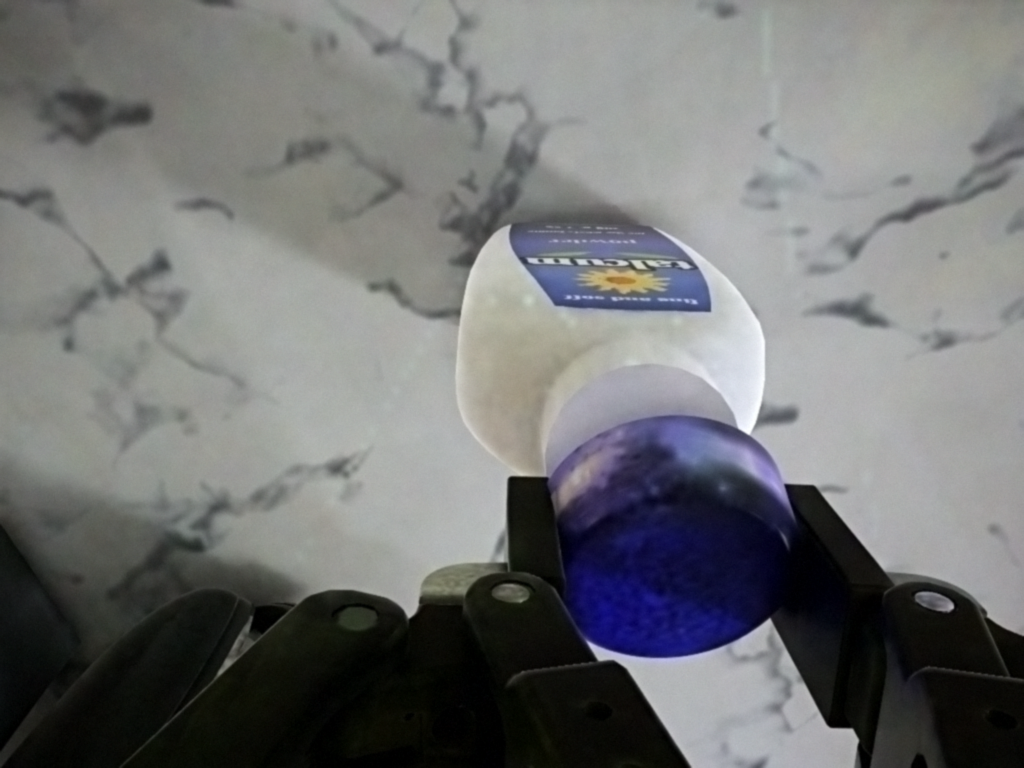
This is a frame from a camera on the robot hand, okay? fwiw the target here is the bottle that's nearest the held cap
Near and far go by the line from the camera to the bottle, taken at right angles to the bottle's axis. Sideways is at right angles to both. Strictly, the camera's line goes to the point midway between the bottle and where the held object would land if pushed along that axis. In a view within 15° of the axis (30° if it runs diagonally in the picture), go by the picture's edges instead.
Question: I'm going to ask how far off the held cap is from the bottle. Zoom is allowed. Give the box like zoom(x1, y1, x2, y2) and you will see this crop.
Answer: zoom(490, 300, 870, 680)
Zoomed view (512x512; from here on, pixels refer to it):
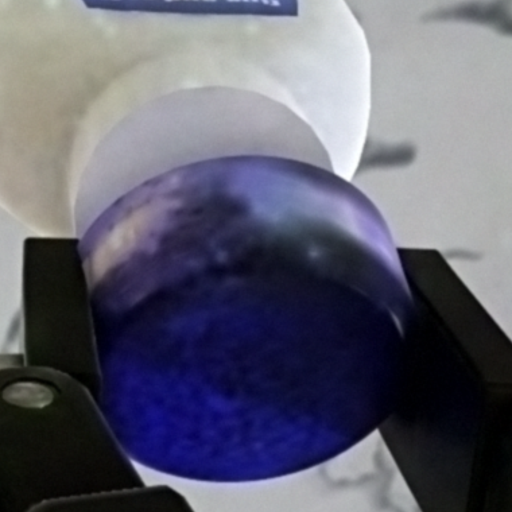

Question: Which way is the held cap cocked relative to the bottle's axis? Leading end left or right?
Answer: Right

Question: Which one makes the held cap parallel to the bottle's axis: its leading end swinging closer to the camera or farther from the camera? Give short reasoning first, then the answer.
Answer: If it were straight, the held cap would be seen about 27° from end-on
It's seen about 44° from end-on
Its tail end leans 44 - 27 = 17° farther from the camera, so its leading end points closer to the camera
=> Farther

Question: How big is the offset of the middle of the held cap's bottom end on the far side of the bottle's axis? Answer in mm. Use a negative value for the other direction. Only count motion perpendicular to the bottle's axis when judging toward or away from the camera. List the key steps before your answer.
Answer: Leading end at (229, 281), bottle at (206, 212)
Gap along the axis ≈ 20.6 mm
Pushed straight on, it lands at (204, 216)
Its miss has a component of 2.9 px farther from the camera
Scale that way ≈ 6.74 px/mm
Offset = 2.9 / 6.74 = 0.4 mm
=> 0.4

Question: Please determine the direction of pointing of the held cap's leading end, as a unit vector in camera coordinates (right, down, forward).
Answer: [-0.02, -0.60, 0.80]

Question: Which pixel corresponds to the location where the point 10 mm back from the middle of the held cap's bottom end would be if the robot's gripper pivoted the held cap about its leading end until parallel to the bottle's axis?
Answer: (243, 318)
